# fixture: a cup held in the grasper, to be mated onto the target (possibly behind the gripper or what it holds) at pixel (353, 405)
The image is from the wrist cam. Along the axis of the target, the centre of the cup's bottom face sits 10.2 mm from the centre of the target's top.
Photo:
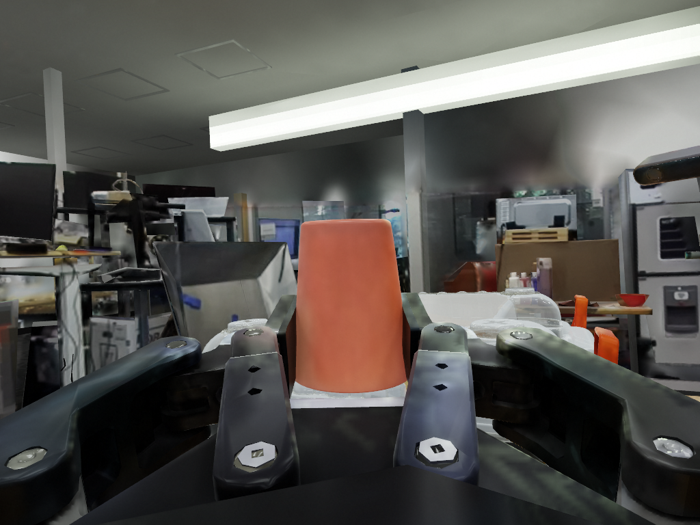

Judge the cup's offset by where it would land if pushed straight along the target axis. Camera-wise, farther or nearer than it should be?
Farther

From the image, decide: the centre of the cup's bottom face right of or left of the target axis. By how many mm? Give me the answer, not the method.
0.1 mm left

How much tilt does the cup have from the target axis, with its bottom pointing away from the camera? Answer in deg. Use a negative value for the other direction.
3

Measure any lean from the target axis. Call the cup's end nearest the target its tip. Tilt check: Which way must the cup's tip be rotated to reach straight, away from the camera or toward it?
The tip must be rotated 3° toward the camera.

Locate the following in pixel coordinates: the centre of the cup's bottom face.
(351, 373)

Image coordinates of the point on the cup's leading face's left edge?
(291, 376)

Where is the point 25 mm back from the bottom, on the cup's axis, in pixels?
(348, 301)

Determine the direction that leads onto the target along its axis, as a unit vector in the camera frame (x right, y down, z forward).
[0.04, 1.00, 0.01]

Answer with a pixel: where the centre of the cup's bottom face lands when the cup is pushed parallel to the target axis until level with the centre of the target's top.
(353, 403)
